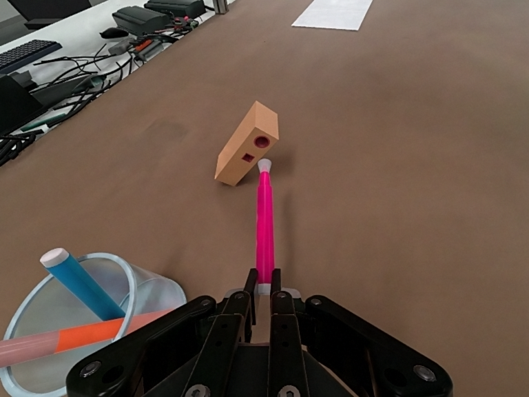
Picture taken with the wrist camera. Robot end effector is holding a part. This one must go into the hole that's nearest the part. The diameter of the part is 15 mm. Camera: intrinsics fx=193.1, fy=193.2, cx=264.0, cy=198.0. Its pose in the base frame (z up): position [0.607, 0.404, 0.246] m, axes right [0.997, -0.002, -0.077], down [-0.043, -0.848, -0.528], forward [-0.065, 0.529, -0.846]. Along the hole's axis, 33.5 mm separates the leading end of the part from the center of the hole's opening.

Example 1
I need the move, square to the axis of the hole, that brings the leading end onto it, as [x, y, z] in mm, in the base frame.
[-3.4, 0.0, -1.4]
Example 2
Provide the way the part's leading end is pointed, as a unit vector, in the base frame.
[0.00, 1.00, 0.01]
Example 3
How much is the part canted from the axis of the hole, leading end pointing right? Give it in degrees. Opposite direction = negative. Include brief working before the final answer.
Leading end at [264, 162]
50 mm back along its center line: [264, 201]
If it were straight, that would be at [264, 201]
The difference has a component of 0.1 px right
At about 1.05 px/mm, that's 0.1 / 1.05 = 0.1 mm
Its tail end leans asin(0.1 / 50) = 0° that way
Answer: 0
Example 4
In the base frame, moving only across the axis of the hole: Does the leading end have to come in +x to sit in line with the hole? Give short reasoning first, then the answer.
Move right ≈ -3.2 mm, along [1.00, 0.00, -0.09]
Move away from the camera ≈ 1.6 mm, along [-0.09, 0.00, -1.00]
x: -3.2 × 1.0 + 1.6 × -0.09 = -3.3 mm
Answer: No
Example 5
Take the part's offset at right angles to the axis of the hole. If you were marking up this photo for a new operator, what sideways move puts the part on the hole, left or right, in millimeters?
Left, 3.2 mm
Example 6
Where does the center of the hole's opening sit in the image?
[261, 142]
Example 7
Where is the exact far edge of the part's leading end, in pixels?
[264, 166]
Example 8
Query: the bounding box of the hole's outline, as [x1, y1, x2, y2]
[255, 136, 268, 147]
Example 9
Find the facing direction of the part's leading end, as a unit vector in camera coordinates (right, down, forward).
[0.00, -0.85, 0.52]
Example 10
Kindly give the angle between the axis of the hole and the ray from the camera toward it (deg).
42°
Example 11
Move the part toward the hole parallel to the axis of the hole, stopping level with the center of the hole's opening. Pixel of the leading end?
[264, 141]
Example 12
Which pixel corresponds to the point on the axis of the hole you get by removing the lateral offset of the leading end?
[261, 163]
